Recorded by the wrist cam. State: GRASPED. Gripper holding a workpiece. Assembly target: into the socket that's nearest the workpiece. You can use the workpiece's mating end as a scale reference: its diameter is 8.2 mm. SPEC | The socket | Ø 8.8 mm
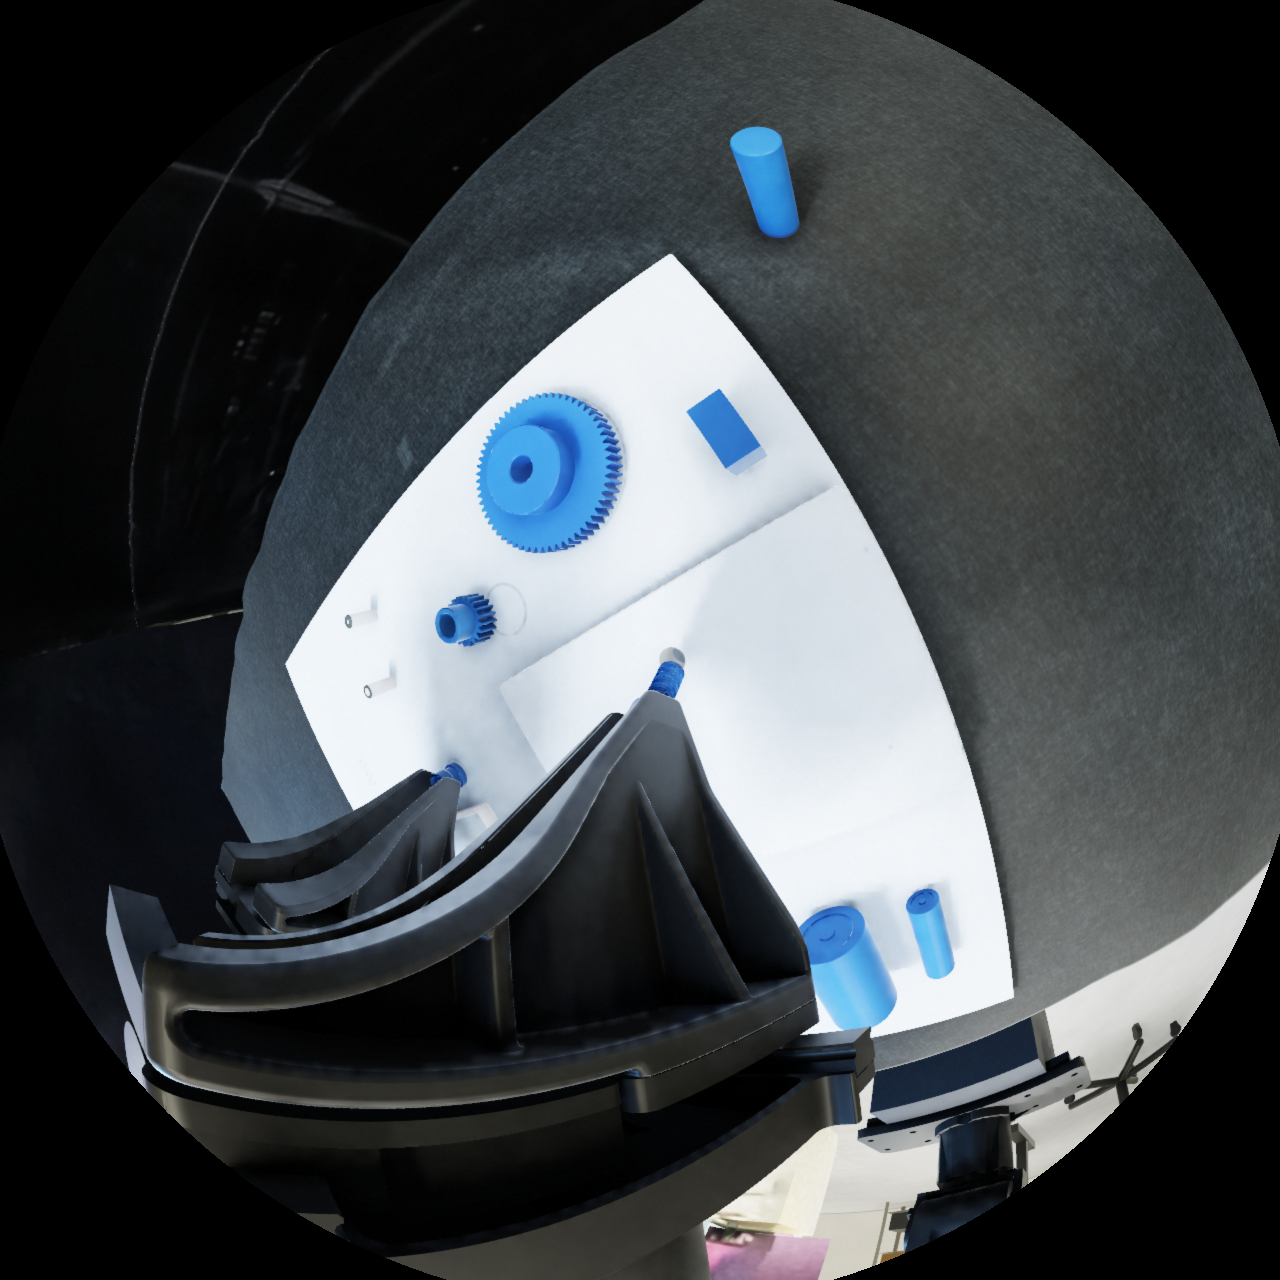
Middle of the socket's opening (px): (672, 660)
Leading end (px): (671, 671)
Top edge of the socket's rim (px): (672, 647)
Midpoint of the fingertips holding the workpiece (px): (640, 708)
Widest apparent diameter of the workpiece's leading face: 26 px
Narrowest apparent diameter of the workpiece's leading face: 20 px
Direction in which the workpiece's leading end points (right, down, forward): [0.32, -0.53, 0.79]
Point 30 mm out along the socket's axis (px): (637, 687)
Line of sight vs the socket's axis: 24 degrees
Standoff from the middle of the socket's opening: 9.9 mm
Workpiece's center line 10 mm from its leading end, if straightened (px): (660, 680)
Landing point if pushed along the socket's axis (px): (681, 663)
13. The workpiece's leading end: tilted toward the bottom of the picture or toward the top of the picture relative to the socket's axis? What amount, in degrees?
20 degrees up
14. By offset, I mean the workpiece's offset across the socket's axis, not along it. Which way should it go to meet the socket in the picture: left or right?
Left
